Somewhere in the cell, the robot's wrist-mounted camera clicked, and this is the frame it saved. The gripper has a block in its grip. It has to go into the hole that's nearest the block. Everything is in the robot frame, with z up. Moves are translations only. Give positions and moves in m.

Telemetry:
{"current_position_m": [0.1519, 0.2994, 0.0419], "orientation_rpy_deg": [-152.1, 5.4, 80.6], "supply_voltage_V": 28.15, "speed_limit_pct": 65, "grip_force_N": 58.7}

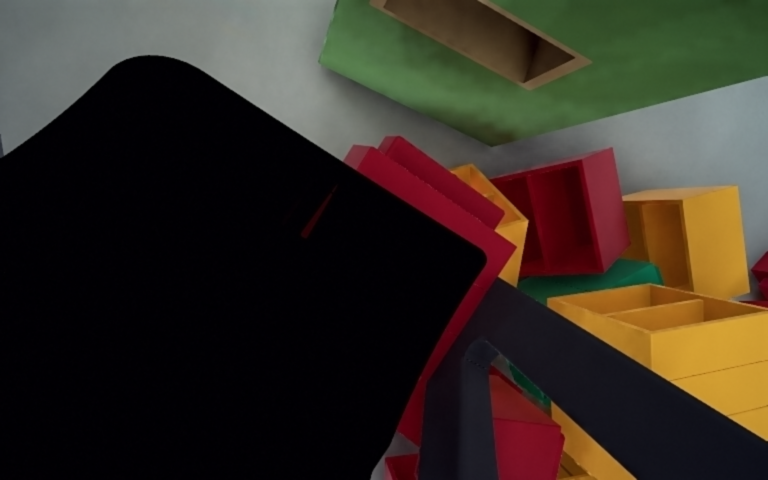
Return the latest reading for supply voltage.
28.15 V
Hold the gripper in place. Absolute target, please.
[0.1519, 0.2994, 0.0419]
